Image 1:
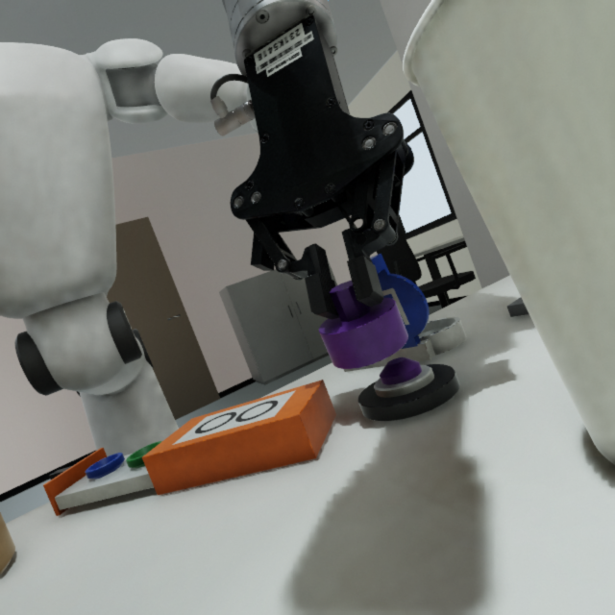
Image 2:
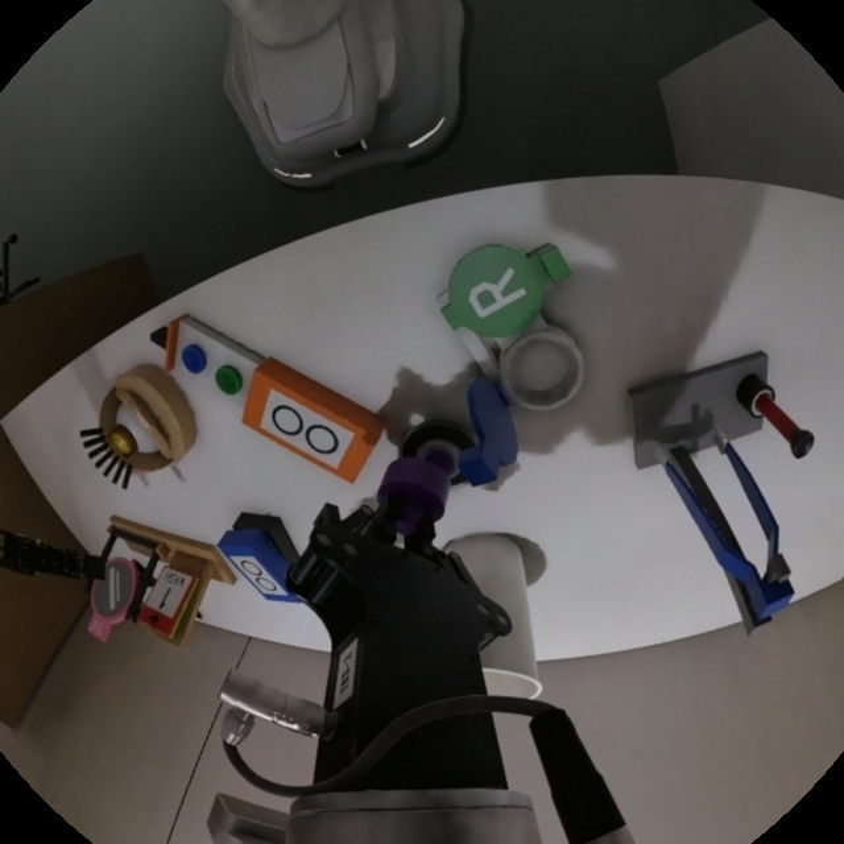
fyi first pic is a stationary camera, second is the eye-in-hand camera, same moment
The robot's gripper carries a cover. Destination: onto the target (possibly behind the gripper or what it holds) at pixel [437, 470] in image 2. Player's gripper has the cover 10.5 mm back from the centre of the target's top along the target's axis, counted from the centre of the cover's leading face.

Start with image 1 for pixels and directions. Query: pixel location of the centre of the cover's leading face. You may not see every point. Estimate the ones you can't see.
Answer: (369, 348)
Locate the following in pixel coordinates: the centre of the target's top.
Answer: (396, 360)
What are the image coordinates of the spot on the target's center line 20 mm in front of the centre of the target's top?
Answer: (381, 322)
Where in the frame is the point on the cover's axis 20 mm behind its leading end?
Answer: (354, 310)
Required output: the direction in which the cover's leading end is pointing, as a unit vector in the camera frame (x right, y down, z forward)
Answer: [0.39, 0.90, 0.21]
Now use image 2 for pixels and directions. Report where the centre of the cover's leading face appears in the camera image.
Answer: (417, 480)
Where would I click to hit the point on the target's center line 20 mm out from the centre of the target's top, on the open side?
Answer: (433, 494)
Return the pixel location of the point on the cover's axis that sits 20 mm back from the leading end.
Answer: (409, 508)
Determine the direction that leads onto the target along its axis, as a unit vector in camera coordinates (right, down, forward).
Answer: [0.15, -0.53, 0.83]
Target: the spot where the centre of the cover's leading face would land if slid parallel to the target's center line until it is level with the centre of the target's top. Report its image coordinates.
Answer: (420, 468)
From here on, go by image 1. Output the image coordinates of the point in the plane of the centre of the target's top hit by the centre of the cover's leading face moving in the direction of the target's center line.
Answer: (377, 368)
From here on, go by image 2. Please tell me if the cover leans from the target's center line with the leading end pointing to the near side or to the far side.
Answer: near side
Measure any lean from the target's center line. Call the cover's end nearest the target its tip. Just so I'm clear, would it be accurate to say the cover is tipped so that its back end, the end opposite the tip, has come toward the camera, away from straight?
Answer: No
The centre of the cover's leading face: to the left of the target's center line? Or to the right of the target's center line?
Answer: left
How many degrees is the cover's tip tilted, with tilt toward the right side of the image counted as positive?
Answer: 2.9°
